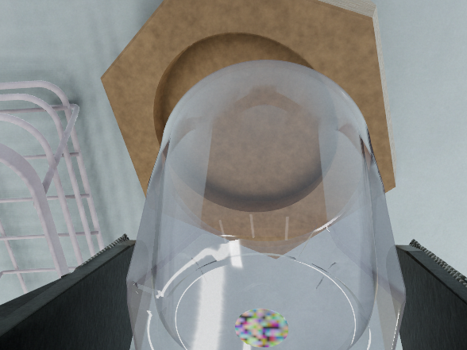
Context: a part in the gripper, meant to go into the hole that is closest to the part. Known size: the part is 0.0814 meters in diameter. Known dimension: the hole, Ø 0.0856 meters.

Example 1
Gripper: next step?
Swing the part's rear end 13 degrees left, pivoting on its leading end. Shift the part 17.6 mm left. Then guide it straight in.
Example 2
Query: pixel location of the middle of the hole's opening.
(240, 130)
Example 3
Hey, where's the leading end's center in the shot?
(264, 161)
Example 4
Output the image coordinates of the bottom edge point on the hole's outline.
(239, 210)
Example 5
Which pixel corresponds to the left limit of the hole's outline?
(153, 119)
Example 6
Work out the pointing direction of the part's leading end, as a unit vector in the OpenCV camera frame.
[0.08, -0.50, 0.86]
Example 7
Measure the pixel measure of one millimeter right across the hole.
2.2
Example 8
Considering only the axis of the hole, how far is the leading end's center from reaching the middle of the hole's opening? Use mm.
26.8 mm
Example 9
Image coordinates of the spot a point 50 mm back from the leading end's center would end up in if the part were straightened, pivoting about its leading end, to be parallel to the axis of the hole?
(225, 231)
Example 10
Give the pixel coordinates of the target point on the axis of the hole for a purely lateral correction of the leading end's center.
(222, 155)
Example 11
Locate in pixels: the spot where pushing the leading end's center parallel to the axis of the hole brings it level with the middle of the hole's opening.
(279, 135)
